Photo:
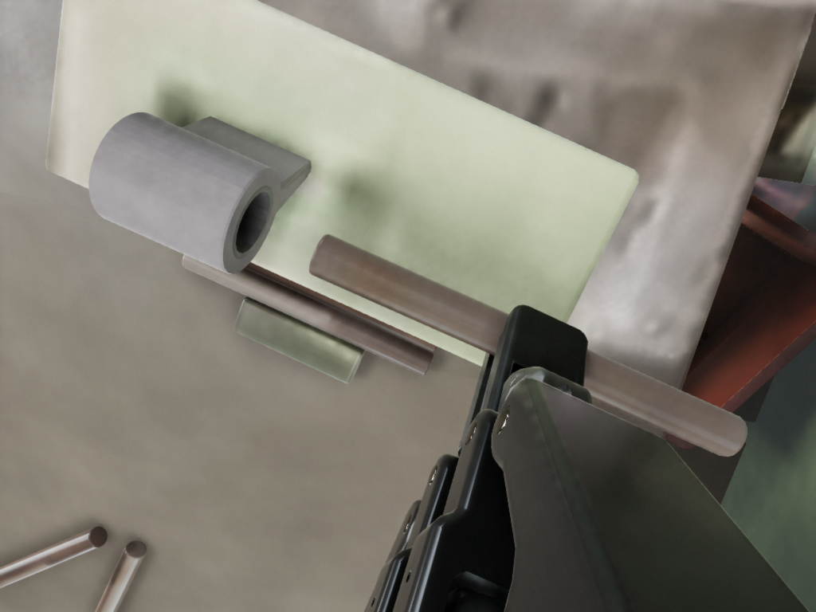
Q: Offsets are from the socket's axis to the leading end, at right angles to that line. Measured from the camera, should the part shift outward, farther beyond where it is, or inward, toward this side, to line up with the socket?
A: Inward
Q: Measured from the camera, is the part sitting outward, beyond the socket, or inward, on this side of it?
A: Outward
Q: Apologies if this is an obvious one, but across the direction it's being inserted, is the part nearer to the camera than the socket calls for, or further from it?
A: further
